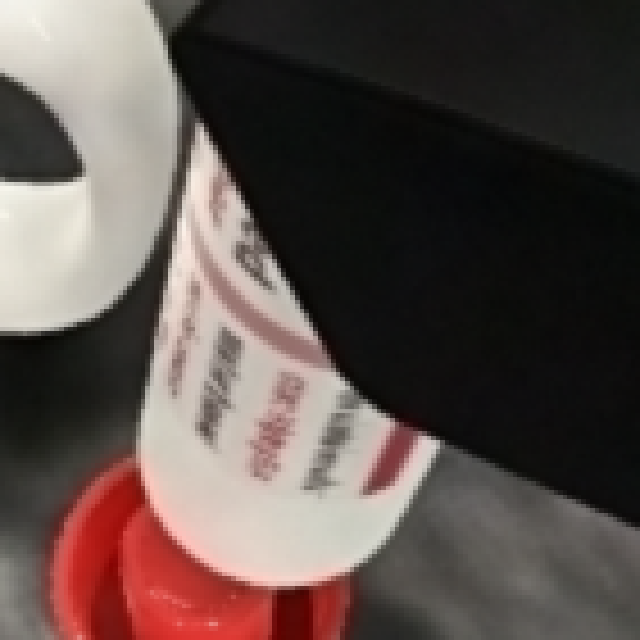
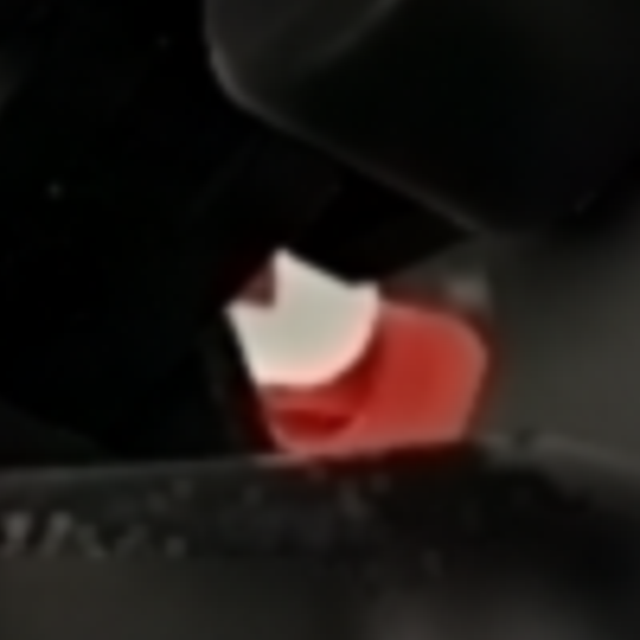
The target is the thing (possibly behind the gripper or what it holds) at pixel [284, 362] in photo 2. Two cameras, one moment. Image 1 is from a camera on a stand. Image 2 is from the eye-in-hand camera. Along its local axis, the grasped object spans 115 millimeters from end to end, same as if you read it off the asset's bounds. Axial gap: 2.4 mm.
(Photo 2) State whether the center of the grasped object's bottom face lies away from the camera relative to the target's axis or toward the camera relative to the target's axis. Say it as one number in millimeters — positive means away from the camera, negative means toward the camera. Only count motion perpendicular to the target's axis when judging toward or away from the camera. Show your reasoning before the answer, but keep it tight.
Photo 2: leading end at [310, 305], target at [284, 362]
Photo 1: leading end at [274, 455], target at [198, 554]
Let g be the gap along the axis, d the offset away from photo 2's camera, and s the offset downward in photo 2
s ≈ -6.4 mm
In photo 2 it looks -1.4 mm out along the axis: 0.64 g + 0.77 d + 0.02 s = -1.4
In photo 1 it looks 5.0 mm across the axis (right is positive): -0.97 d - 0.24 s = 5.0
Solving: g = 2.3 mm, d = -3.6 mm
=> -3.6
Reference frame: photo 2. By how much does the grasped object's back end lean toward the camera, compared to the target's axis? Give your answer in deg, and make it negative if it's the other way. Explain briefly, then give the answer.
If it were straight, the grasped object would be seen about 40° from end-on
It's seen about 33° from end-on
Its back end leans 40 - 33 = 7° toward the camera, so its leading end points away from the camera
=> 7
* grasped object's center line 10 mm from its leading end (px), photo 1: [293, 403]
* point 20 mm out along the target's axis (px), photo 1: [191, 440]
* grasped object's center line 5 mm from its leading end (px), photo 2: [283, 301]
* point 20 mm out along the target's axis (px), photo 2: [156, 336]
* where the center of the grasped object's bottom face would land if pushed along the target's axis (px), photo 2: [324, 309]
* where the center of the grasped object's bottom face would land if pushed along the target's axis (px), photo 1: [274, 468]
